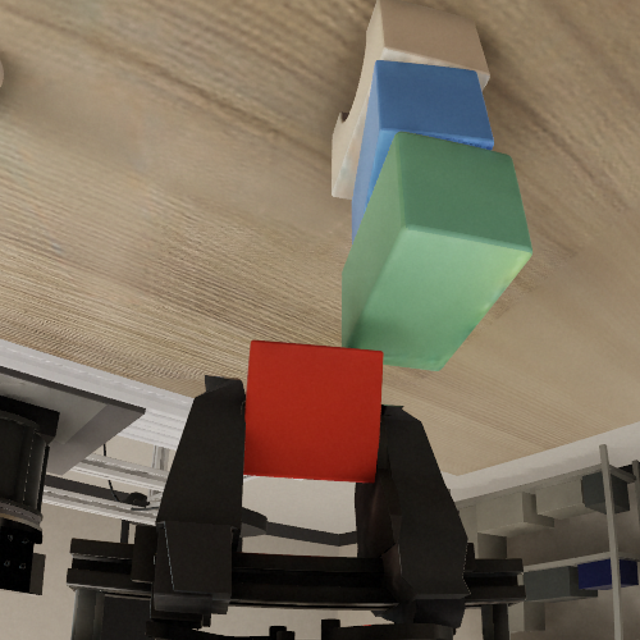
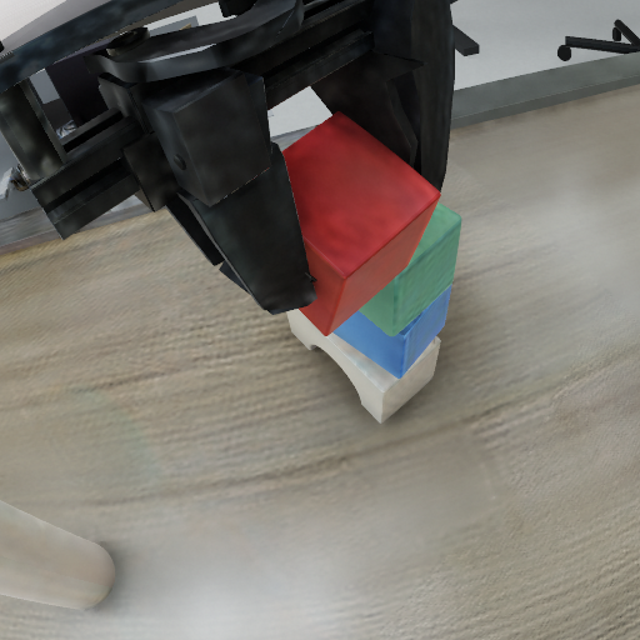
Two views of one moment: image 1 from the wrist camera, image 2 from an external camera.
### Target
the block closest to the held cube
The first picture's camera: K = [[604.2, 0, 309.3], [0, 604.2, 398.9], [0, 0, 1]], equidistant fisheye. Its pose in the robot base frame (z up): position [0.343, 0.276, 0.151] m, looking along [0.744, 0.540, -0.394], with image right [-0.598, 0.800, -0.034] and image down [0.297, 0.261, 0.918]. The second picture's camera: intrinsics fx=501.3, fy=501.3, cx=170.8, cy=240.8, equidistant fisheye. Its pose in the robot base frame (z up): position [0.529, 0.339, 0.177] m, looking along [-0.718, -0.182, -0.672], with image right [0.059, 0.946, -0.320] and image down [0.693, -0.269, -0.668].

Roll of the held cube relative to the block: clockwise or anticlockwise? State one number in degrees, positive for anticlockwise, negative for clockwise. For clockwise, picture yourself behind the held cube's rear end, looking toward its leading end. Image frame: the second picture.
2

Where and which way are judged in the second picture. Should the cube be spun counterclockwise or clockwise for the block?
Clockwise

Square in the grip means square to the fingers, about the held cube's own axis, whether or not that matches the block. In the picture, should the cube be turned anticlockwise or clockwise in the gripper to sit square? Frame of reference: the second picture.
clockwise

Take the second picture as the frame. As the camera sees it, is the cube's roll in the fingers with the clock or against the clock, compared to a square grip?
against the clock

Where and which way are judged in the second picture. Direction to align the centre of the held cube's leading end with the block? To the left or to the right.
right

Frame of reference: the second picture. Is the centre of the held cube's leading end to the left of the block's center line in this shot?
yes

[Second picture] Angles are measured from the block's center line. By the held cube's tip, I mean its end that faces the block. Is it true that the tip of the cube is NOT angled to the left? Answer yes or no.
no

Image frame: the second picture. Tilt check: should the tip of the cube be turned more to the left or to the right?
right

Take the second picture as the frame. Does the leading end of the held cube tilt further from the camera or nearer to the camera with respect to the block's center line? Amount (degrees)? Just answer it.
further, 12°

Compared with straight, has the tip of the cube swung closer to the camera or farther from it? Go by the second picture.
farther

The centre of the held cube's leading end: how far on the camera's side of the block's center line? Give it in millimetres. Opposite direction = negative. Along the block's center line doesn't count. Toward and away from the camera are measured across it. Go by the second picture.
28.0

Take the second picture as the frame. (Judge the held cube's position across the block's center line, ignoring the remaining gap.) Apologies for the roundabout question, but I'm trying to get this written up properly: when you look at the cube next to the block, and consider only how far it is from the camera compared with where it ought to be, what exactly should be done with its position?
Move it farther from the camera

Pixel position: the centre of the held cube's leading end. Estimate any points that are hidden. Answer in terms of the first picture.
[310, 356]

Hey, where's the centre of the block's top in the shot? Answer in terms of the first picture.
[426, 314]

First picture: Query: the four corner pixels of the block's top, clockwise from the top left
[403, 228], [538, 254], [440, 373], [339, 362]

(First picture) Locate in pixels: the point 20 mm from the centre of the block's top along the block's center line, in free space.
[430, 393]

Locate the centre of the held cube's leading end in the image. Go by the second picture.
[329, 258]

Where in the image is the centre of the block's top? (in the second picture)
[354, 195]

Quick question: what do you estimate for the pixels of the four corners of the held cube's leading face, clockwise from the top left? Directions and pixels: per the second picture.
[244, 254], [328, 189], [411, 262], [327, 340]

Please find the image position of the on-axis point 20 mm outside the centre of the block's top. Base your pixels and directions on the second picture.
[348, 139]

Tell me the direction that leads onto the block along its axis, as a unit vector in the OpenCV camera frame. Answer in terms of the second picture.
[0.32, 0.67, 0.67]

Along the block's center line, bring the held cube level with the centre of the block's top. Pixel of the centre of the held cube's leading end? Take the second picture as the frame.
[331, 274]

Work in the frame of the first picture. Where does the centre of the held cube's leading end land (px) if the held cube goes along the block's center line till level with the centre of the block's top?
[311, 334]
